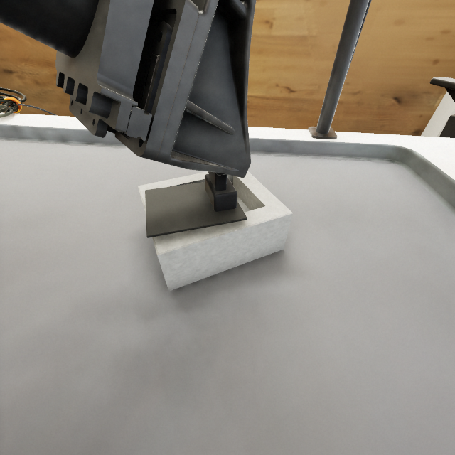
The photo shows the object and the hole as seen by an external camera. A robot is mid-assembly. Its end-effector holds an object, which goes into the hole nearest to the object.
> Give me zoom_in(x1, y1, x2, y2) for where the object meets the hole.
zoom_in(60, 130, 340, 410)
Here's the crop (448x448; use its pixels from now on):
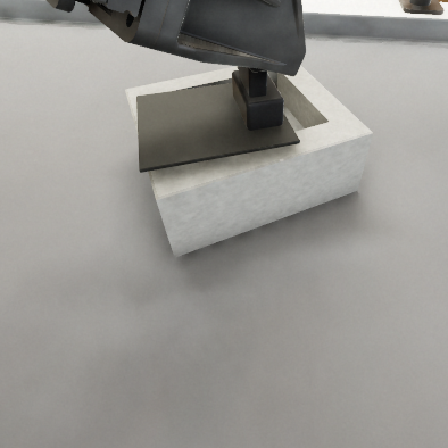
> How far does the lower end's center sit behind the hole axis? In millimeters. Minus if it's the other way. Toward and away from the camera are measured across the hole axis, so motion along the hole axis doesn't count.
-14
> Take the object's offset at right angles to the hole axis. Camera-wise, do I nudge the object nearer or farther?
farther
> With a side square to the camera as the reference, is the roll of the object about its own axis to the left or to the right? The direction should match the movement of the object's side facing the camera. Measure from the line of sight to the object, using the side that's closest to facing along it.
Right
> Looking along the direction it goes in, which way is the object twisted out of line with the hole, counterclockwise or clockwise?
It's twisted 8° clockwise out of line.
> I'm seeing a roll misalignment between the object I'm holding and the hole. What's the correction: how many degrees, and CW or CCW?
8° CCW
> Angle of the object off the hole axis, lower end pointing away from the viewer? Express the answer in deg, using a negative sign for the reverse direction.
-1
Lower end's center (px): (212, 119)
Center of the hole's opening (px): (241, 106)
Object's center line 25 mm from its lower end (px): (207, 74)
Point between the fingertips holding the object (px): (274, 49)
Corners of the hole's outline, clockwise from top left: (162, 93), (277, 68), (329, 121), (191, 161)
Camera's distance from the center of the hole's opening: 19.0 cm
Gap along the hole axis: 3 mm
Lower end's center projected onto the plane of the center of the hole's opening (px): (213, 124)
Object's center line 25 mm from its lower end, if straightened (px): (206, 74)
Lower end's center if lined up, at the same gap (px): (241, 101)
